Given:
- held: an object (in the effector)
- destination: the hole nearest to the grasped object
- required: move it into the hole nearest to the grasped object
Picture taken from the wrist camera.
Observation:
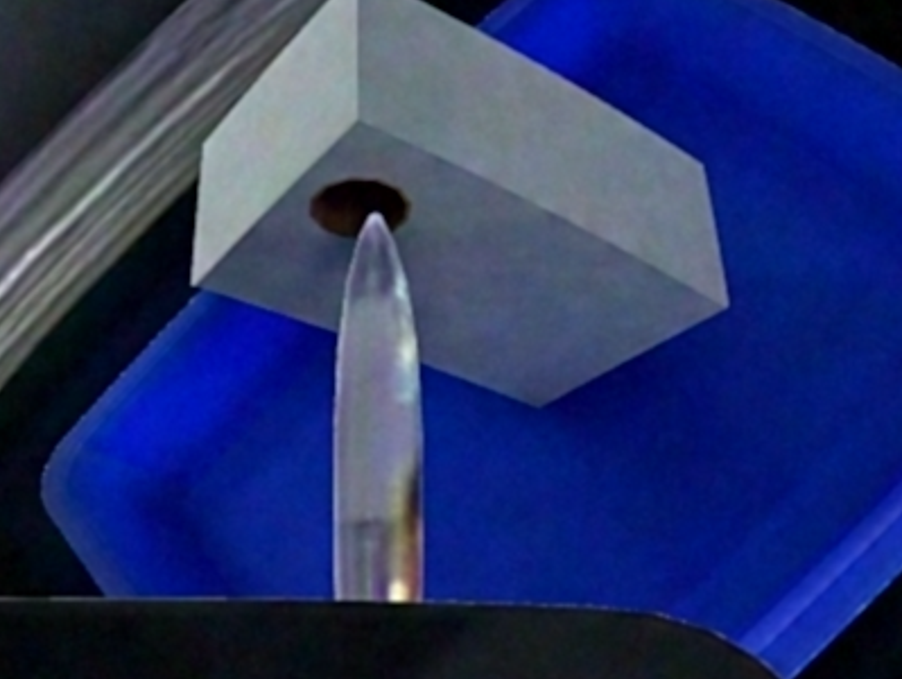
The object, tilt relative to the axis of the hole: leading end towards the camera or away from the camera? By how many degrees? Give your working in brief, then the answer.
Leading end at (375,216)
50 mm back along its center line: (378,472)
If it were straight, that would be at (376,465)
The difference has a component of 7.8 px away from the camera
At about 2.67 px/mm, that's 7.8 / 2.67 = 2.9 mm
Its tail end leans asin(2.9 / 50) = 3° that way, so its leading end points towards the camera
Answer: Towards, 3°
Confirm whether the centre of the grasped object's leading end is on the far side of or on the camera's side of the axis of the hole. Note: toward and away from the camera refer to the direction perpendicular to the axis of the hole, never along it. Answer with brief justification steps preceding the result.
Leading end at (375,216), hole at (360,209)
Gap along the axis ≈ 3.3 mm
Pushed straight in, it lands at (375,202)
Its miss has a component of 6.2 px towards the camera
Scale that way ≈ 3.37 px/mm
Offset = 6.2 / 3.37 = 1.8 mm
Answer: Camera's side
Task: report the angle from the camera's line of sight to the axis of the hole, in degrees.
52°
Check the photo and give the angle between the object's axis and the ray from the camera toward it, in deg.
55°
